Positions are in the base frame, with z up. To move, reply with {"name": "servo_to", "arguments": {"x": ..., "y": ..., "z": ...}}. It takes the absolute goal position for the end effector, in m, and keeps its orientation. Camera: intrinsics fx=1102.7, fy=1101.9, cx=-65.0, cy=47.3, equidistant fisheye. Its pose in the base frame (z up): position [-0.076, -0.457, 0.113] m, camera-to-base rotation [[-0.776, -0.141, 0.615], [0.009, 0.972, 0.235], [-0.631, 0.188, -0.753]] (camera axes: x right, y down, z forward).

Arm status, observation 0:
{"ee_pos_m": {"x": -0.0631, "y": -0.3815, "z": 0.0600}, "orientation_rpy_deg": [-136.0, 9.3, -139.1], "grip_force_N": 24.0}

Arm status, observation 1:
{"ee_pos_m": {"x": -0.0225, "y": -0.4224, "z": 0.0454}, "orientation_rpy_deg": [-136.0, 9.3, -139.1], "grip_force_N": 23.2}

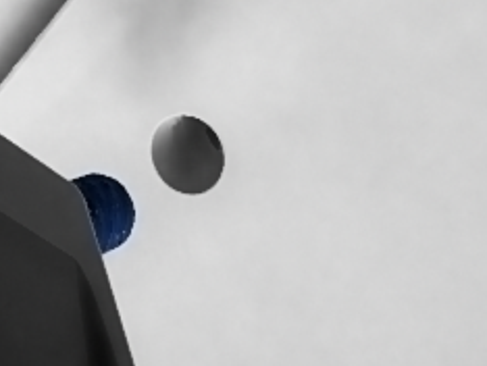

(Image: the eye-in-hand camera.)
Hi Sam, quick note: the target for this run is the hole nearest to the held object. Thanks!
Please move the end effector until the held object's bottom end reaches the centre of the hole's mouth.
{"name": "servo_to", "arguments": {"x": -0.0249, "y": -0.4248, "z": 0.0304}}
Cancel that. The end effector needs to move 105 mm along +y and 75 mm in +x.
{"name": "servo_to", "arguments": {"x": 0.0525, "y": -0.3174, "z": 0.0454}}
